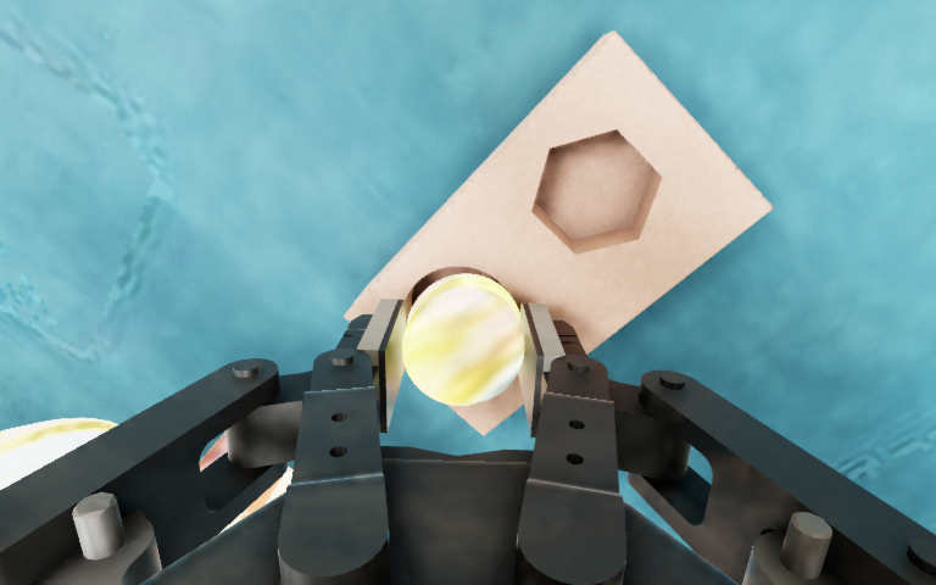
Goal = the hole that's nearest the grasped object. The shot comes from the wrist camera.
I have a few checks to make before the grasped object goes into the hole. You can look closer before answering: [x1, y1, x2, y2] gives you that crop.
[310, 200, 550, 440]
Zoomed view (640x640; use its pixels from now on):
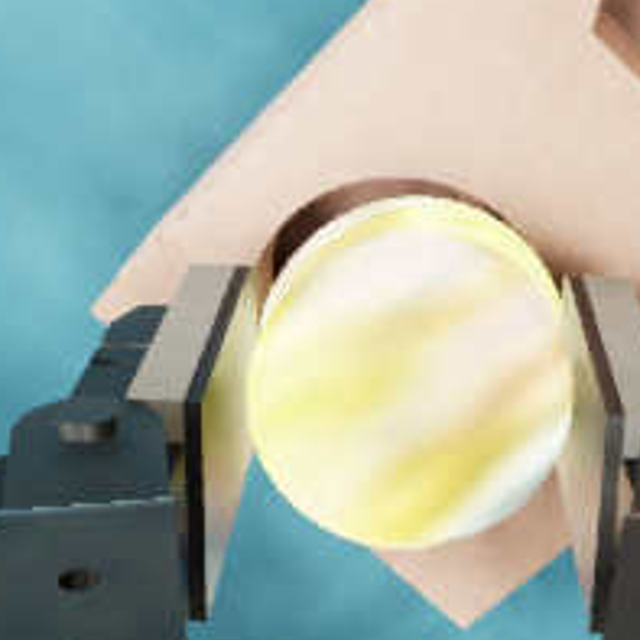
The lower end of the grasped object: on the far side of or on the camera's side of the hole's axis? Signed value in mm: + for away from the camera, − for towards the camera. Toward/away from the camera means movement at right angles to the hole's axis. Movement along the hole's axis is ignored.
0
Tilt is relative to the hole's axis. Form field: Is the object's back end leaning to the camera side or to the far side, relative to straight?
The back end leans 14.7° to the camera side.
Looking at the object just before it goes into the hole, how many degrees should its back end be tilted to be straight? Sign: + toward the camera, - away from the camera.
-14.7°
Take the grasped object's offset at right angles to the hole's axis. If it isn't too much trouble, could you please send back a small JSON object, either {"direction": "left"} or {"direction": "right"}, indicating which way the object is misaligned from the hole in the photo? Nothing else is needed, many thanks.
{"direction": "right"}
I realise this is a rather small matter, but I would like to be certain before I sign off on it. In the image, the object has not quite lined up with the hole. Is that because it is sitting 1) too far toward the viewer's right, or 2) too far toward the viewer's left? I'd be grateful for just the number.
1
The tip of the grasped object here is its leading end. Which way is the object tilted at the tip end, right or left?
Left
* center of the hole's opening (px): (397, 322)
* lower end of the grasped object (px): (411, 344)
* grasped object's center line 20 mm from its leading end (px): (407, 391)
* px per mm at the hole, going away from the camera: 7.6
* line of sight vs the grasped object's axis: 13.7°
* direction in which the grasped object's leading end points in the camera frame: [0.01, -0.17, 0.99]
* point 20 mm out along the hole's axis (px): (370, 406)
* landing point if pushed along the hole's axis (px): (415, 329)
